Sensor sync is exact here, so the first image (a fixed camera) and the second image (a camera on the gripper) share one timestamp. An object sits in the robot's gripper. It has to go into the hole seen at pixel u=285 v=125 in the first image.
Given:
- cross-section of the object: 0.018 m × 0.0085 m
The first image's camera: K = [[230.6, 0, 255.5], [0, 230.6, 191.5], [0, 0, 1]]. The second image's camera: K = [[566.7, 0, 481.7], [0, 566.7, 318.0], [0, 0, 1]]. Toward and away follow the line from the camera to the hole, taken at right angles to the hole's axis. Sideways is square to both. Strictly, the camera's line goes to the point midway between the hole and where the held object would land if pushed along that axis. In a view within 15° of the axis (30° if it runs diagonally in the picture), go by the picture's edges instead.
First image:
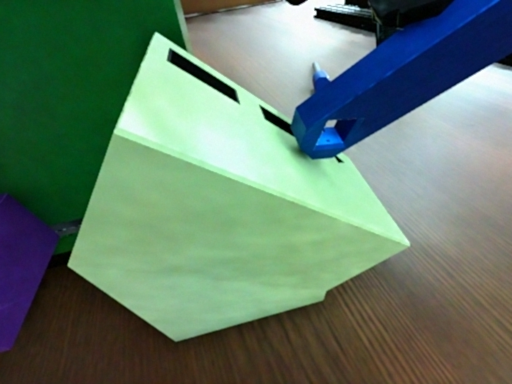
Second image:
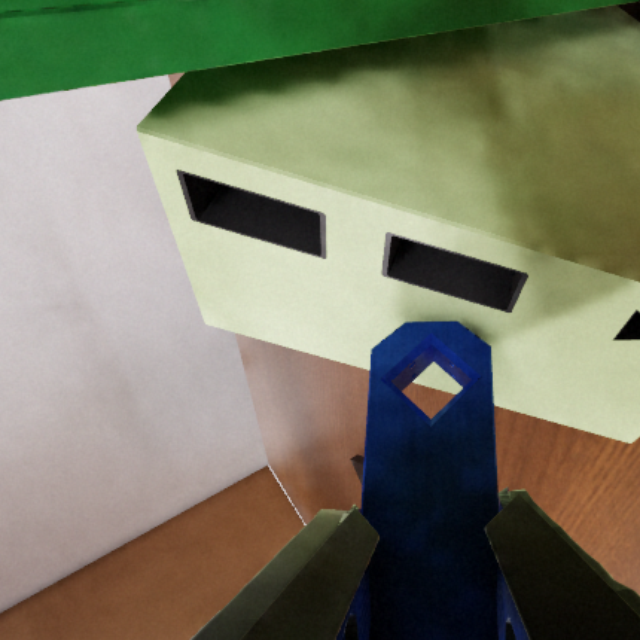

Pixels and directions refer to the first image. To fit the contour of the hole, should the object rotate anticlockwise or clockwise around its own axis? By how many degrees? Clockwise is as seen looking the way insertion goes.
Clockwise, 10°

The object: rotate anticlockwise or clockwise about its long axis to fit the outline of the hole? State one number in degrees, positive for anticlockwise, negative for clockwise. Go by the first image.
-10

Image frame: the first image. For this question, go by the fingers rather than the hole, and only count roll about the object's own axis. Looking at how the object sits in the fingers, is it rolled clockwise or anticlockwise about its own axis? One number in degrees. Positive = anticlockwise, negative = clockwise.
2

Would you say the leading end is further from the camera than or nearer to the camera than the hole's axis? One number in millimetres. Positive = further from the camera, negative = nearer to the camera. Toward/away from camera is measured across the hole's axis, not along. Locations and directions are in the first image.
-10.8

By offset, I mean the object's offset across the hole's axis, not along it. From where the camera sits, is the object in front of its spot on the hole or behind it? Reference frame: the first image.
in front
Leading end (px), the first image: (301, 143)
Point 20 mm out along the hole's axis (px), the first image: (330, 71)
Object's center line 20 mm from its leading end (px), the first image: (369, 98)
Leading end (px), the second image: (432, 332)
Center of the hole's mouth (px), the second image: (452, 274)
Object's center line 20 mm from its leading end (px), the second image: (432, 457)
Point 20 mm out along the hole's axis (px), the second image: (415, 396)
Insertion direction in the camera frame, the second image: [0.19, -0.80, 0.57]
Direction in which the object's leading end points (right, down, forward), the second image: [-0.04, -0.88, 0.48]
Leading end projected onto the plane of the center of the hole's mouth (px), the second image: (436, 322)
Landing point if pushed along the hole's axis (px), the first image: (295, 149)
